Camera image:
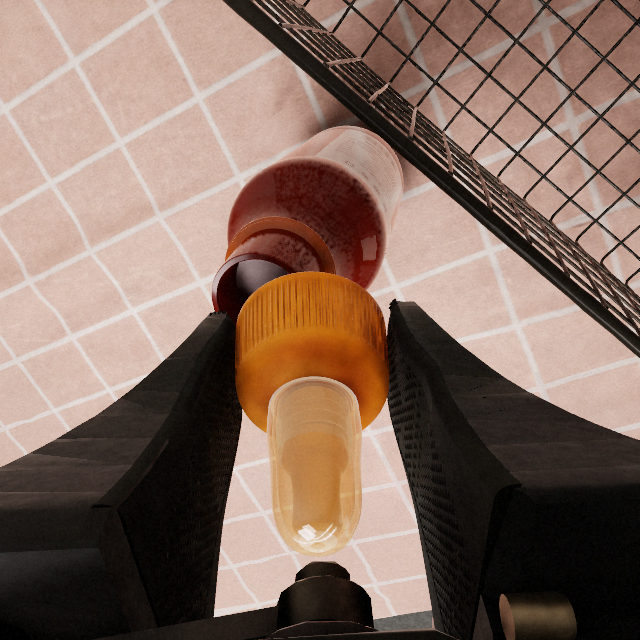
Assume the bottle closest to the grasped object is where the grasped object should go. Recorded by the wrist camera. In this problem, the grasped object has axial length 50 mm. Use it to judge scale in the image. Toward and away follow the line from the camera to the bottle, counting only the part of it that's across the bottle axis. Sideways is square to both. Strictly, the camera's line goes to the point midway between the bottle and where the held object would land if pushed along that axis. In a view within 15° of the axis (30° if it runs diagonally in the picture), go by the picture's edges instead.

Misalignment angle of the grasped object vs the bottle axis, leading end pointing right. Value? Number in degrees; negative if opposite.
-17

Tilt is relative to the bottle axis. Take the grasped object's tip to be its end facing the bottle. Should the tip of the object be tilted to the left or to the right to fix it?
The tip should be tilted to the right.

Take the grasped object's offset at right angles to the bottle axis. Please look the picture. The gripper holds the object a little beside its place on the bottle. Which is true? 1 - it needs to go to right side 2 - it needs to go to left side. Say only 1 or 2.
2

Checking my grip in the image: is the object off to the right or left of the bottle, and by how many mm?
Right, 13.4 mm

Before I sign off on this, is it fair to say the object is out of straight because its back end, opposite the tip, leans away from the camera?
Yes
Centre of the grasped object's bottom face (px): (310, 332)
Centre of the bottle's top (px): (259, 302)
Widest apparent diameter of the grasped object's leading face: 149 px
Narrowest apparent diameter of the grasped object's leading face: 114 px
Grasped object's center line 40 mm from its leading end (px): (313, 491)
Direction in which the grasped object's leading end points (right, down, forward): [-0.02, -0.62, 0.78]
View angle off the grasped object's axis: 40°
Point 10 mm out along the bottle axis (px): (246, 320)
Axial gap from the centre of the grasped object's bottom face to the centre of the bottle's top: 0.0083 m
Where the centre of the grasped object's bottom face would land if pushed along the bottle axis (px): (318, 316)
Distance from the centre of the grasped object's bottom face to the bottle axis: 0.0142 m
